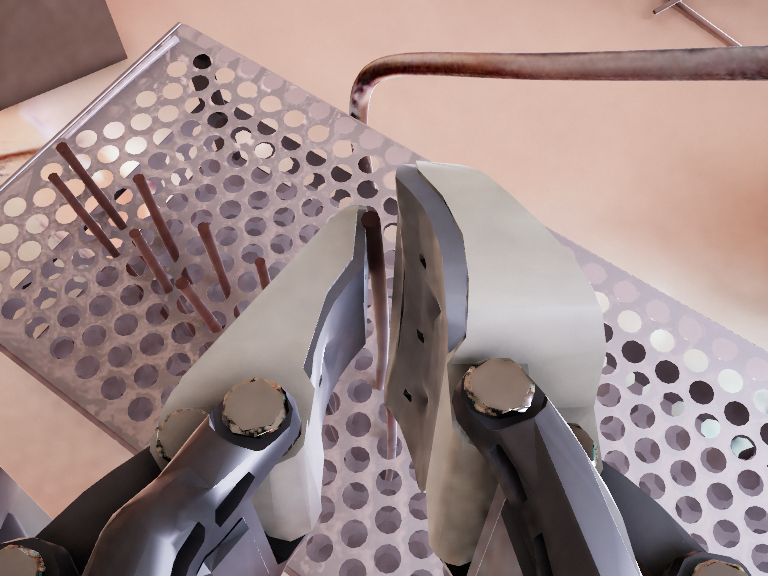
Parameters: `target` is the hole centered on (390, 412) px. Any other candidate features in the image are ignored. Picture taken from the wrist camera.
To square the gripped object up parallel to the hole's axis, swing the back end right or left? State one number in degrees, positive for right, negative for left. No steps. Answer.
0
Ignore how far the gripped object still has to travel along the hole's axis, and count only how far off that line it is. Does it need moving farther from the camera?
No.
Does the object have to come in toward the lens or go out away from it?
in
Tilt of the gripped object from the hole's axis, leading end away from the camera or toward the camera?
Away
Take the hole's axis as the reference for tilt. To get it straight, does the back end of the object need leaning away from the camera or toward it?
Away from the camera
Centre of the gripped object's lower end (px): (379, 386)
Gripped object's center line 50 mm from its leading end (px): (377, 340)
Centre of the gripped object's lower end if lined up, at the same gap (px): (390, 411)
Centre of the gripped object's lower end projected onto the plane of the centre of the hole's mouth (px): (380, 387)
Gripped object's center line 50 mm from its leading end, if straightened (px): (378, 330)
